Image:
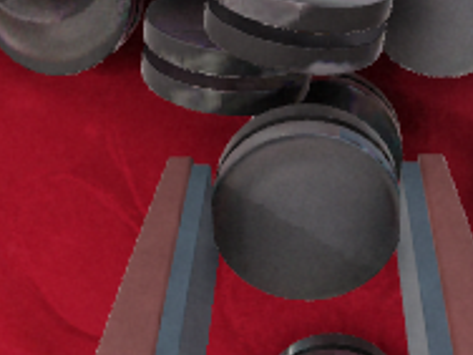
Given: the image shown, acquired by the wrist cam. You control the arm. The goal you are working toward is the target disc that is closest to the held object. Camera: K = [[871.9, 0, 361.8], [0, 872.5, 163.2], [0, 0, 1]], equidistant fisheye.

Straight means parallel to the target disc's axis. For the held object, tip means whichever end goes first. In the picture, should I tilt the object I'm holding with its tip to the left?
No
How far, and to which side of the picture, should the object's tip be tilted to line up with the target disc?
4° to the right
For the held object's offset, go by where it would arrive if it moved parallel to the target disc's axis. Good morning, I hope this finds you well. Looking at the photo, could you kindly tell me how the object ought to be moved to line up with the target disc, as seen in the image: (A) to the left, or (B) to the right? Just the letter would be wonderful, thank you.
B
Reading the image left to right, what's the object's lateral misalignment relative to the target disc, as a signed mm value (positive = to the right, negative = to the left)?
-2 mm
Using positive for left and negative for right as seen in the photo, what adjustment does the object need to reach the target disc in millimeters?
-2 mm
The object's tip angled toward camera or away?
toward
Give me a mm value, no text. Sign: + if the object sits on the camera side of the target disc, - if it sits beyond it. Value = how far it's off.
1
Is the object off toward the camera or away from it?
toward
